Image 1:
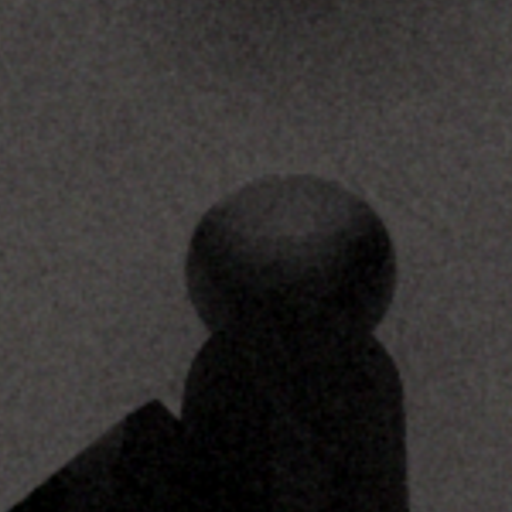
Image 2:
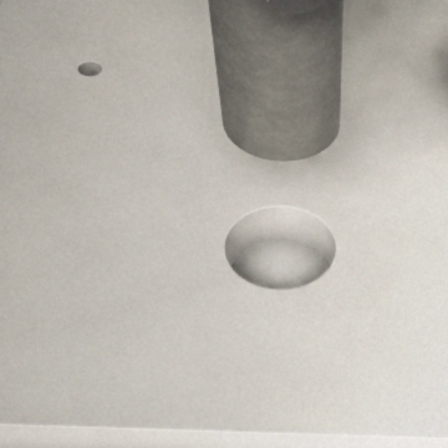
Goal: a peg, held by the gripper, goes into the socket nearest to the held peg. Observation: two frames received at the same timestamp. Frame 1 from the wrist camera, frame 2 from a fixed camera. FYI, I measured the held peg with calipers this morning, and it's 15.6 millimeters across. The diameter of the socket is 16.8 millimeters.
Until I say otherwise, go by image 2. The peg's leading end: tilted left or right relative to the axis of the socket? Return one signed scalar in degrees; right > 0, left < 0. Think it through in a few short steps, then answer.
Leading end at [282, 122]
10 mm back along its center line: [279, 67]
If it were straight, that would be at [281, 66]
The difference has a component of 1.4 px left
At about 8.05 px/mm, that's 1.4 / 8.05 = 0.2 mm
Its back end leans asin(0.2 / 10) = 1° that way, so its leading end points right
=> 1

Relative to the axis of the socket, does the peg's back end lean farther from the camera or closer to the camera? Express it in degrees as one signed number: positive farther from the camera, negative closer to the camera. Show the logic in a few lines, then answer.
Leading end at [282, 122]
10 mm back along its center line: [279, 67]
If it were straight, that would be at [281, 66]
The difference has a component of 0.7 px closer to the camera
At about 5.11 px/mm, that's 0.7 / 5.11 = 0.1 mm
Its back end leans asin(0.1 / 10) = 1° that way, so its leading end points farther from the camera
=> -1

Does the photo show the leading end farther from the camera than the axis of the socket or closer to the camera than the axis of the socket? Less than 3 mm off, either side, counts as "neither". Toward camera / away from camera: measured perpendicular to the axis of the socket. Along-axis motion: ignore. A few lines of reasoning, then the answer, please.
Image 2: leading end at [282, 122], socket at [281, 245]
Image 1: leading end at [293, 400], socket at [290, 271]
Let g be the gap along the axis, d the offset away from image 2's camera, and s the offset to the right in image 2
s ≈ 0.6 mm
In image 2 it looks 17.2 mm out along the axis: 0.62 g + 0.78 d = 17.2
In image 1 it looks 9.1 mm out along the axis: 0.41 g - 0.9 d - 0.14 s = 9.1
Solving: g = 25.8 mm, d = 1.5 mm
=> neither

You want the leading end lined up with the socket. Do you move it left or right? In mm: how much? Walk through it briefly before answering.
Leading end at [282, 122], socket at [281, 245]
Gap along the axis ≈ 25.6 mm
Pushed straight in, it lands at [284, 238]
Its miss has a component of 3.7 px right
Scale that way ≈ 6.5 px/mm
Offset = 3.7 / 6.5 = 0.6 mm
=> 0.6 mm left
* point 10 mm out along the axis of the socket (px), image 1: [290, 325]
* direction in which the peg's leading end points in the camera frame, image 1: [0.05, -0.35, 0.93]
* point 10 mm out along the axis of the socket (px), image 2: [280, 204]
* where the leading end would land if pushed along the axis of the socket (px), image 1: [295, 253]
